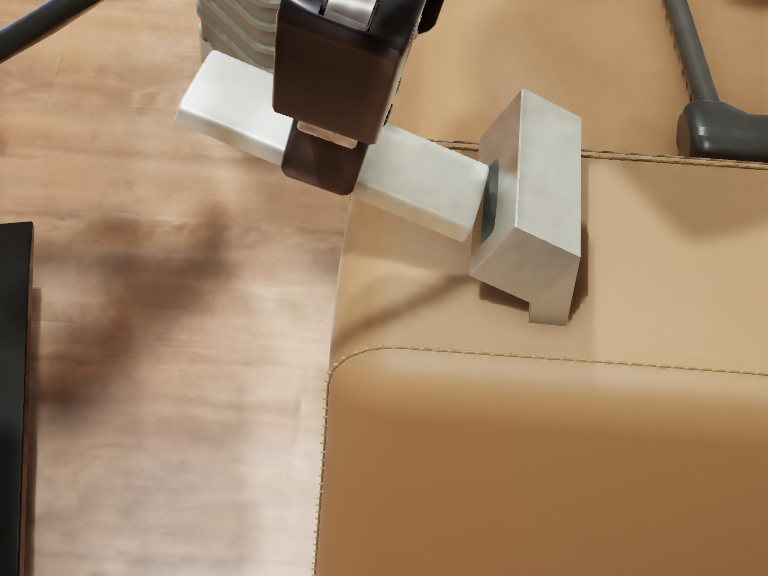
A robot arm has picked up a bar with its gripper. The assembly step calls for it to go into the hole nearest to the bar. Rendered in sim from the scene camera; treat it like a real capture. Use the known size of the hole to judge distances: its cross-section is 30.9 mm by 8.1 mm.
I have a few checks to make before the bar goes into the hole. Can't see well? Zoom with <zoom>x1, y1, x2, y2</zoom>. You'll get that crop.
<zoom>160, 0, 630, 470</zoom>
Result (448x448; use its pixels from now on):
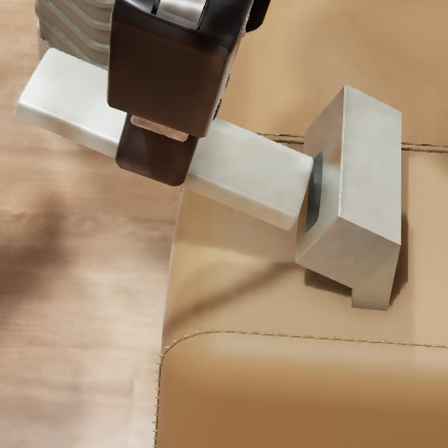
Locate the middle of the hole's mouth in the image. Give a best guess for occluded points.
[314, 189]
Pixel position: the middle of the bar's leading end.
[304, 192]
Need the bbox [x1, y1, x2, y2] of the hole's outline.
[305, 151, 322, 231]
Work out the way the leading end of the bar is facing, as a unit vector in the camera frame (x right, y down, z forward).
[0.92, 0.38, 0.06]
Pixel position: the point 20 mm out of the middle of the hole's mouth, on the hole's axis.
[258, 163]
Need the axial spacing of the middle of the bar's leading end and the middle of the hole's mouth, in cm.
0.30 cm
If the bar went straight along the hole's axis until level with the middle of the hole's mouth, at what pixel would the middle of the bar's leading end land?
[312, 196]
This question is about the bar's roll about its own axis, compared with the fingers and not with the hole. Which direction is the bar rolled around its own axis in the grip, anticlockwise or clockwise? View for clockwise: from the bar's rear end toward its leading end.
Anticlockwise
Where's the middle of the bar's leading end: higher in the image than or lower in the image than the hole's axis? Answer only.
Lower
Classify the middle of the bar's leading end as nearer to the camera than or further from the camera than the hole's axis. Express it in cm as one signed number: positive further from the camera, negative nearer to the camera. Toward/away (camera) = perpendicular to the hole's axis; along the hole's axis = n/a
-0.08
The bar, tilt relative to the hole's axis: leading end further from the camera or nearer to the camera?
Nearer
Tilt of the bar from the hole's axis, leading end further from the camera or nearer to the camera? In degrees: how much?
Nearer, 14.4°
